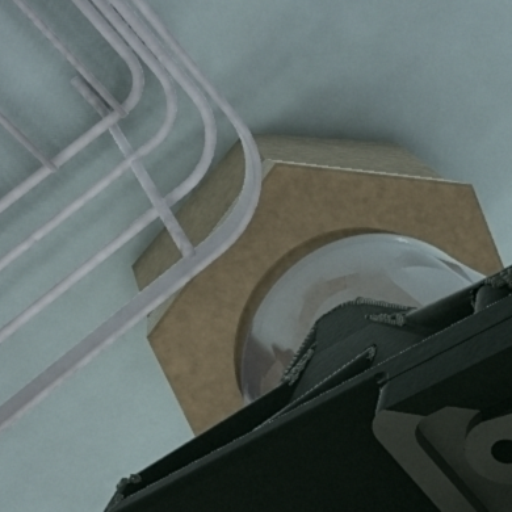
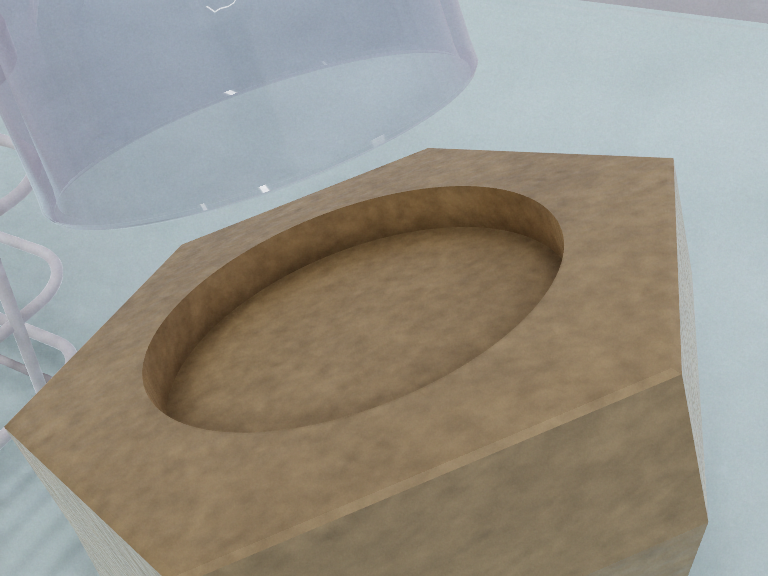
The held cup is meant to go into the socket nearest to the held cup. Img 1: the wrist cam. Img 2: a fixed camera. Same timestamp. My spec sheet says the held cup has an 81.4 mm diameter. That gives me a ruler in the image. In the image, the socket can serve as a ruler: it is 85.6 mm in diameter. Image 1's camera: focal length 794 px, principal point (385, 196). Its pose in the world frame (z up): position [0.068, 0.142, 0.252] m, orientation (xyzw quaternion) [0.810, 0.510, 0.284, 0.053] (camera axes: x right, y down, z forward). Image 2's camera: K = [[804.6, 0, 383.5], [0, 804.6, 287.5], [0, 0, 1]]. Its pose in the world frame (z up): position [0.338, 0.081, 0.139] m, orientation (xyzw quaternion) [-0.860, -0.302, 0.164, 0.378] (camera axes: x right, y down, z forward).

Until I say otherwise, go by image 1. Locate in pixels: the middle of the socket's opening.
(357, 348)

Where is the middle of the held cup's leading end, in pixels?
(372, 363)

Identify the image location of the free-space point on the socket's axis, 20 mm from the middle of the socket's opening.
(371, 364)

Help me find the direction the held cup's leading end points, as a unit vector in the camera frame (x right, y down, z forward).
[-0.30, -0.07, 0.95]

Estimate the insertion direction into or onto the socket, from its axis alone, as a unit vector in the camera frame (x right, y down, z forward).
[-0.27, -0.09, 0.96]

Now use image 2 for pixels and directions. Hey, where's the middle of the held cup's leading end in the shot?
(263, 130)

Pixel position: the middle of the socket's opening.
(346, 286)

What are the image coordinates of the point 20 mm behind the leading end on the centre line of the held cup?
(221, 21)

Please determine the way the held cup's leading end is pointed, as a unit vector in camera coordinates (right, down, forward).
[0.29, 0.85, 0.43]

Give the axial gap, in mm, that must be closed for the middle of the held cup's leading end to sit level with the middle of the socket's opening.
34 mm

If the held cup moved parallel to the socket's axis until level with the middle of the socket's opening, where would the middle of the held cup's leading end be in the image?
(325, 285)

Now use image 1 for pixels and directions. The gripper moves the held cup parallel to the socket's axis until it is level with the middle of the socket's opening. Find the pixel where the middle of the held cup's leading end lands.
(347, 336)

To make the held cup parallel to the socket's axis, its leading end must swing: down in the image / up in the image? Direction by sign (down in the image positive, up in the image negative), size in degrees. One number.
-0.7

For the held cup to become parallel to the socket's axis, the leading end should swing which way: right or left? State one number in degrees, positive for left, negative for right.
-1.5

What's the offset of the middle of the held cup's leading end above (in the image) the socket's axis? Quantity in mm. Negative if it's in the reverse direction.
5

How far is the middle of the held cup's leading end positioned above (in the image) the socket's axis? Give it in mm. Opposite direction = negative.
5
